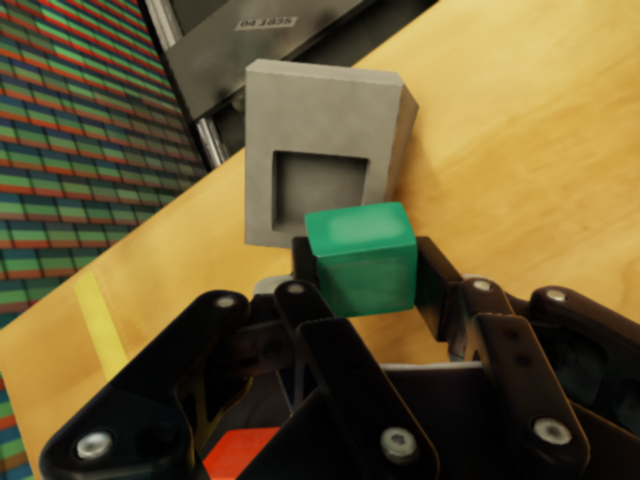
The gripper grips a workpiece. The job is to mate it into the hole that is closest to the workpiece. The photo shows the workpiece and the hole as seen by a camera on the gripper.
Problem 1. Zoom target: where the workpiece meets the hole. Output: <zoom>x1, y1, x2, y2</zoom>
<zoom>190, 70, 510, 390</zoom>
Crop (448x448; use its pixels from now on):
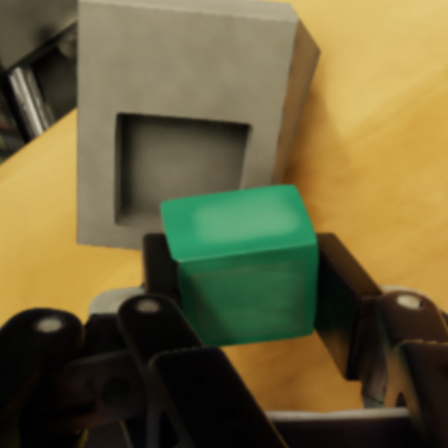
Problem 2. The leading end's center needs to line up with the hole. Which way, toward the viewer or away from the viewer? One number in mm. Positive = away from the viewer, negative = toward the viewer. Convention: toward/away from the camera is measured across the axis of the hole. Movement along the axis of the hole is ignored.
-8
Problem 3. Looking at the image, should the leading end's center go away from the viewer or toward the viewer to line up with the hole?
toward
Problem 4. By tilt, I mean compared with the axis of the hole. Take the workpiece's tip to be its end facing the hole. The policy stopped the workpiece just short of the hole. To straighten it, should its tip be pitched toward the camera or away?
Its tip should be pitched away from the camera.
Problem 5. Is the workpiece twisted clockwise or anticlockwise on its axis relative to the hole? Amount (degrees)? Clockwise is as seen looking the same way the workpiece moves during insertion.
anticlockwise, 10°
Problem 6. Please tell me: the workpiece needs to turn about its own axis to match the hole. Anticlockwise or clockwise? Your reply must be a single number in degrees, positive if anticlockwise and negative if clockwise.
-10
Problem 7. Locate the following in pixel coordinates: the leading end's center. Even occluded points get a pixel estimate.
(230, 238)
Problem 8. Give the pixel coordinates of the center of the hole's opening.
(179, 177)
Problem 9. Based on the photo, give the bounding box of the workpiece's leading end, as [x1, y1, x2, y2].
[158, 181, 295, 288]
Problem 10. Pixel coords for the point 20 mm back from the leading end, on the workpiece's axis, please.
(240, 291)
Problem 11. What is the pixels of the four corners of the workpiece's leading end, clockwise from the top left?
(158, 198), (295, 181), (293, 274), (172, 288)
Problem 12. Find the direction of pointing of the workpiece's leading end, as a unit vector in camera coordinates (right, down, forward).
[-0.07, -0.66, 0.75]
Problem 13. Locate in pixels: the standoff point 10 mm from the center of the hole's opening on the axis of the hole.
(177, 190)
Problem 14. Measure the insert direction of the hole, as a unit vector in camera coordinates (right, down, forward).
[0.05, -0.47, 0.88]
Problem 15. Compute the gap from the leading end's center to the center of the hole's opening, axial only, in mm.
21 mm
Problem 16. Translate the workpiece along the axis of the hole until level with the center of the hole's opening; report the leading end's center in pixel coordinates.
(229, 205)
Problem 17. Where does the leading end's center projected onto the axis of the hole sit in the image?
(174, 208)
